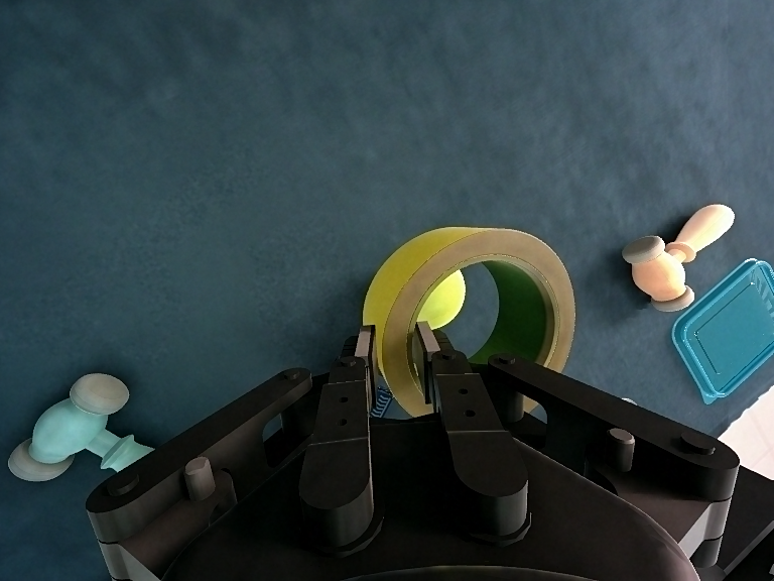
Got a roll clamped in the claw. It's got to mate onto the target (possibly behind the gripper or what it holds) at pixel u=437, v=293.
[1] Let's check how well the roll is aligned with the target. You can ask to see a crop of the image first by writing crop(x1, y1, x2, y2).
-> crop(330, 150, 580, 400)
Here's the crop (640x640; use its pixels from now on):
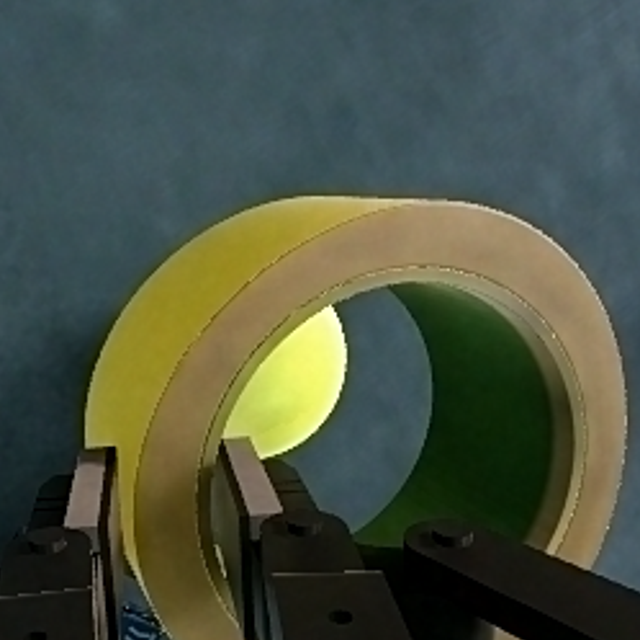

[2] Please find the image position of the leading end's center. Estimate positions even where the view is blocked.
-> x=294, y=411

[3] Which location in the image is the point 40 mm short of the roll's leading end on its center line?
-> x=377, y=464

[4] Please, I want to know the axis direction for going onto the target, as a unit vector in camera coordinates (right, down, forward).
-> [-0.18, -0.06, 0.98]

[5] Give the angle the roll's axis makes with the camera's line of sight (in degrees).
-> 29 degrees

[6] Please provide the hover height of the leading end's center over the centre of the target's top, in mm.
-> 31.2 mm

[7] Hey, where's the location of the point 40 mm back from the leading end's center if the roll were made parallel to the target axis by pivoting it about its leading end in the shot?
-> x=366, y=436

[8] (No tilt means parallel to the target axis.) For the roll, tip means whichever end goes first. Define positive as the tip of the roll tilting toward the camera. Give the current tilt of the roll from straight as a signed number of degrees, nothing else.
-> 6

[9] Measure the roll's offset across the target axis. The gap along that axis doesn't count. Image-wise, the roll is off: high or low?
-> Low

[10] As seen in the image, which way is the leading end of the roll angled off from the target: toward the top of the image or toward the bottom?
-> top

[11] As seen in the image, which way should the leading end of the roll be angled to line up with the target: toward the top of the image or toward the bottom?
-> bottom

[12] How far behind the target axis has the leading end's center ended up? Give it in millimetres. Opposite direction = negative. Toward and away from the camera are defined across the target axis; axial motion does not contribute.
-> -2.8

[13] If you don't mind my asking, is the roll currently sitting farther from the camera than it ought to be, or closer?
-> closer
